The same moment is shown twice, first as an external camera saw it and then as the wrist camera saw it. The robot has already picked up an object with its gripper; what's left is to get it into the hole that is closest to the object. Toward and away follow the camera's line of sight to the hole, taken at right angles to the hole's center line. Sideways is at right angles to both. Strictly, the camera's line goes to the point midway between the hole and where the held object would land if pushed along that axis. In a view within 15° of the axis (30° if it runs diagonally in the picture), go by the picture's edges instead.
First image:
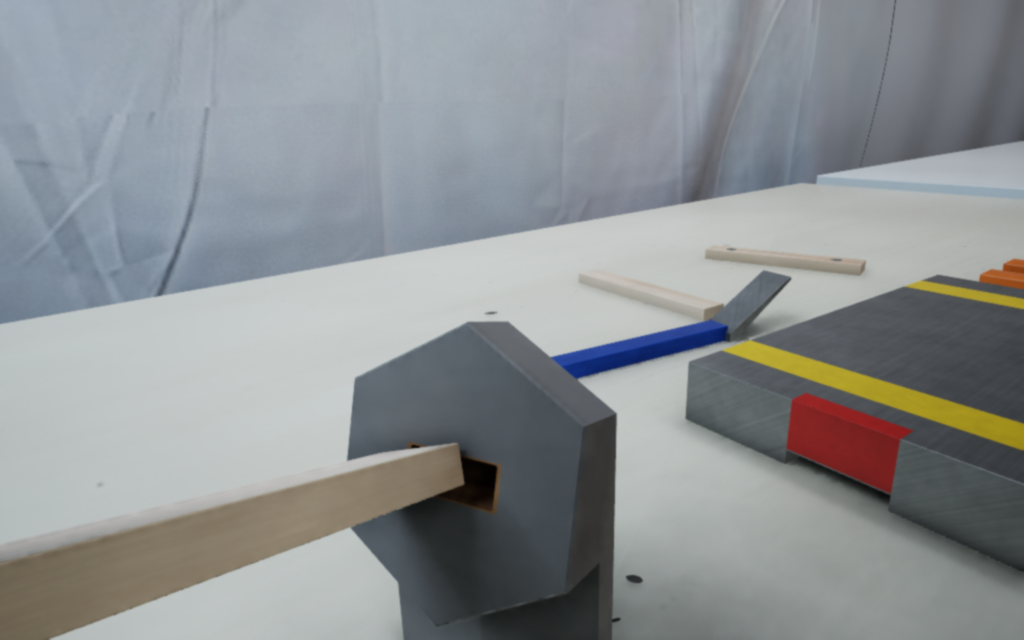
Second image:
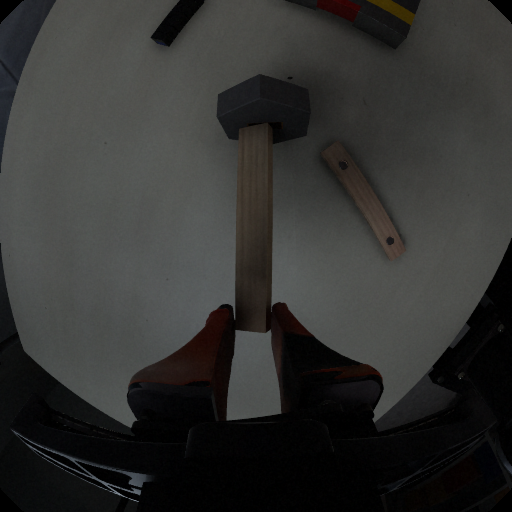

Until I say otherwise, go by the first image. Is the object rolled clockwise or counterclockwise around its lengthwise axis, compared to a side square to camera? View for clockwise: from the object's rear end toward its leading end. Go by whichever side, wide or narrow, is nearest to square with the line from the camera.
Clockwise
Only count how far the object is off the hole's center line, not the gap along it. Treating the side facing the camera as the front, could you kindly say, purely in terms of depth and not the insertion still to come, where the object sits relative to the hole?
Behind it
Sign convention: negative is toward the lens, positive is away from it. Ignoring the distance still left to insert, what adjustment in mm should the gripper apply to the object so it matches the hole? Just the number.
-4
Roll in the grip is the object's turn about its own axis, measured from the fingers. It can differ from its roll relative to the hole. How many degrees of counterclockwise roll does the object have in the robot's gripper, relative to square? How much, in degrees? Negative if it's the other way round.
26
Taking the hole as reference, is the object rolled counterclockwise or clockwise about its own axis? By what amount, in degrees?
18° counterclockwise
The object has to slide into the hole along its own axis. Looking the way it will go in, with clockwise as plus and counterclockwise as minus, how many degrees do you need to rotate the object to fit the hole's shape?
+18°
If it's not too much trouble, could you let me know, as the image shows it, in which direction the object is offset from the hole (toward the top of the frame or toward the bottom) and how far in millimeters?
Toward the top of the frame, 3 mm
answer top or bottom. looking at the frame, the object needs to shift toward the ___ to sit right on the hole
bottom
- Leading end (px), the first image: (422, 468)
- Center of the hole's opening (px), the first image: (450, 476)
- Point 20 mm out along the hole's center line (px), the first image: (378, 505)
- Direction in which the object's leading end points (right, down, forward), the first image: [0.46, 0.03, 0.89]
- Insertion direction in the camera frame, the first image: [0.45, 0.00, 0.89]
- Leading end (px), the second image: (255, 128)
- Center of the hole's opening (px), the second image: (265, 126)
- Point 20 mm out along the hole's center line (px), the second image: (265, 158)
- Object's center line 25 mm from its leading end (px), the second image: (255, 169)
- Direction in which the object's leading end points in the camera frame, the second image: [0.01, -1.00, -0.01]
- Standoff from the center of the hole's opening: 1 mm
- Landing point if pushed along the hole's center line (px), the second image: (255, 126)
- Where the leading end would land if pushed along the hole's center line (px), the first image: (426, 466)
